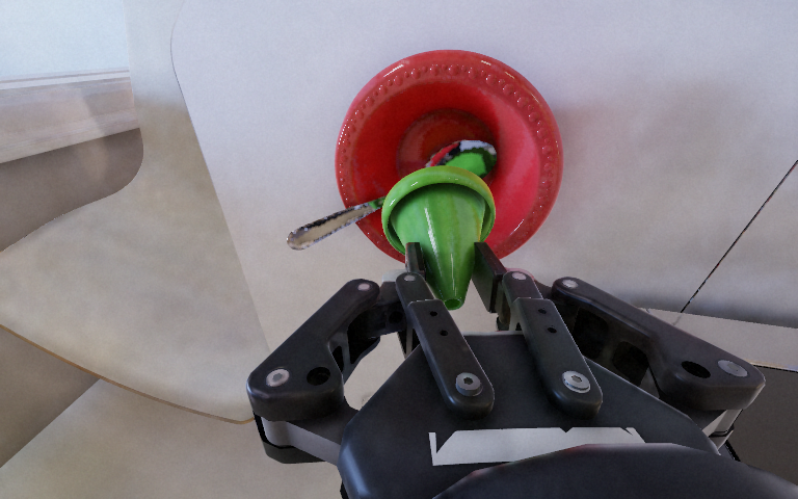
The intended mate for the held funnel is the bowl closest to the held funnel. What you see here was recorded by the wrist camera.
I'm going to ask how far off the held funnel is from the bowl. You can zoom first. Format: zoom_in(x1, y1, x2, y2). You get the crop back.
zoom_in(280, 0, 740, 460)
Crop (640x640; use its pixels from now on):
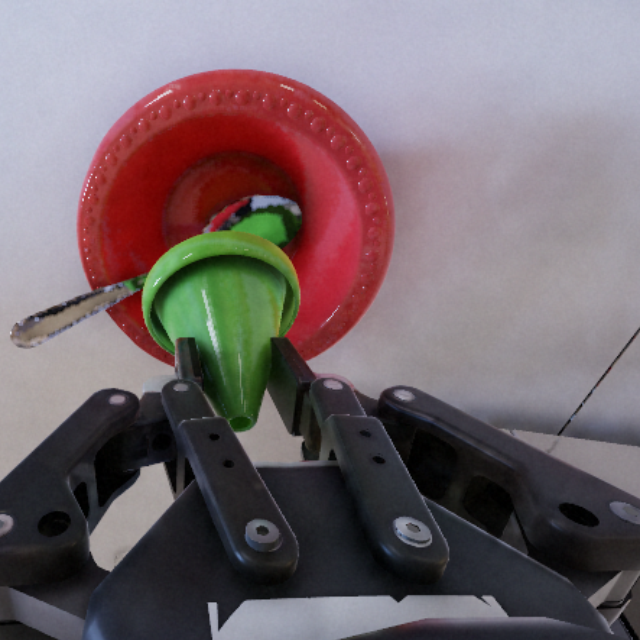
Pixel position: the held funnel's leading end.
x=218, y=296
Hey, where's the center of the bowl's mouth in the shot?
x=221, y=259
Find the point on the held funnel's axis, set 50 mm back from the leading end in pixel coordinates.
x=233, y=381
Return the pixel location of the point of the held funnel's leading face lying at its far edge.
x=202, y=349
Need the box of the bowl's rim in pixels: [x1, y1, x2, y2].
[89, 97, 373, 371]
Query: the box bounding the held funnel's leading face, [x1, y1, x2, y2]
[143, 229, 296, 348]
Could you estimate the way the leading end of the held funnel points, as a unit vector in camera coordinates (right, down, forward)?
[-0.02, -0.72, 0.69]
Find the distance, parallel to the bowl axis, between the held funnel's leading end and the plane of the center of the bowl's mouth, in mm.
17.6 mm
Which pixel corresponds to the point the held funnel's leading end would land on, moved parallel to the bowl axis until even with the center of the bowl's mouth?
x=223, y=280
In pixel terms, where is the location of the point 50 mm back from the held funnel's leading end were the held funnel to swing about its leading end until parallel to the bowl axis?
x=203, y=359
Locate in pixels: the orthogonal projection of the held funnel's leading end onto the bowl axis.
x=217, y=275
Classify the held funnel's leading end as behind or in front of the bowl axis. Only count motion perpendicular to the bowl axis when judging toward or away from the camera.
Behind
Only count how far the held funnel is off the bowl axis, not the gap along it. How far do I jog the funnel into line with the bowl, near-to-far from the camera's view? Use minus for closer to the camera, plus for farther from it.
-10.3 mm
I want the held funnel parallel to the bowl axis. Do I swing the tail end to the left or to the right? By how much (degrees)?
Left, 15°
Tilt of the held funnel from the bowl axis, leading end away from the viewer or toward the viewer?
Toward
